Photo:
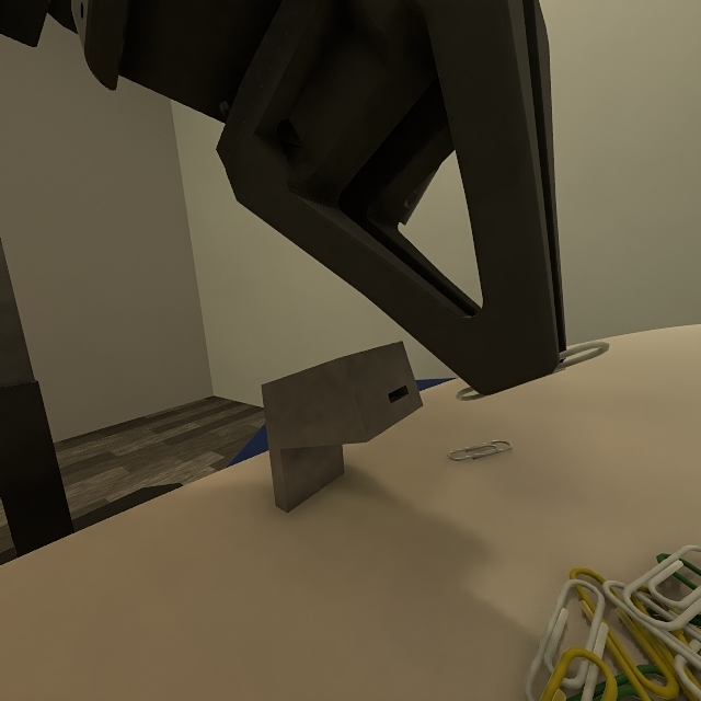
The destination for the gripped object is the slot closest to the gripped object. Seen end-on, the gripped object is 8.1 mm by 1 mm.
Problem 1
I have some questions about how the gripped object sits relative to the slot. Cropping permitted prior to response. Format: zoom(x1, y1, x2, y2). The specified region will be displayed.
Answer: zoom(370, 250, 650, 530)
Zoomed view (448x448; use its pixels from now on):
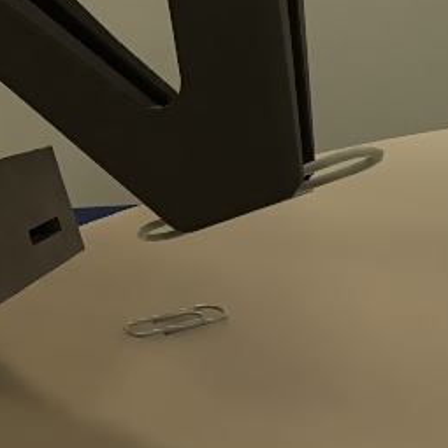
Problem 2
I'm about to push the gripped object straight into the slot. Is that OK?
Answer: No. Swing the gripped object's rear end 9.7° toward the bottom of the picture, pivoting on its leading end. Turn it 24.9° counterclockwise, as seen from its rear end. Shift the gripped object 3.8 mm toward the top of the picture. Then guide it straight in.
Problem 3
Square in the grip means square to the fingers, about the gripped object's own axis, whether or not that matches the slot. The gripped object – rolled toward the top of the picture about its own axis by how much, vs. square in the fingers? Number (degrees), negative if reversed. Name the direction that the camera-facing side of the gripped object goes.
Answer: 21.5
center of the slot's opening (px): (45, 230)
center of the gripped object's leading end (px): (140, 238)
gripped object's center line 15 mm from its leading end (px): (247, 200)
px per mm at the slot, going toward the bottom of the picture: 6.1
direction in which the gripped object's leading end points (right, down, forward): [-0.65, 0.41, 0.64]
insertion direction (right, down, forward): [-0.71, 0.26, 0.66]
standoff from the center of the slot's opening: 15.8 mm
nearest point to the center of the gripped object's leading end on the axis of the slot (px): (134, 212)
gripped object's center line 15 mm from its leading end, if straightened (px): (255, 220)
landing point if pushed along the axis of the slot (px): (49, 253)
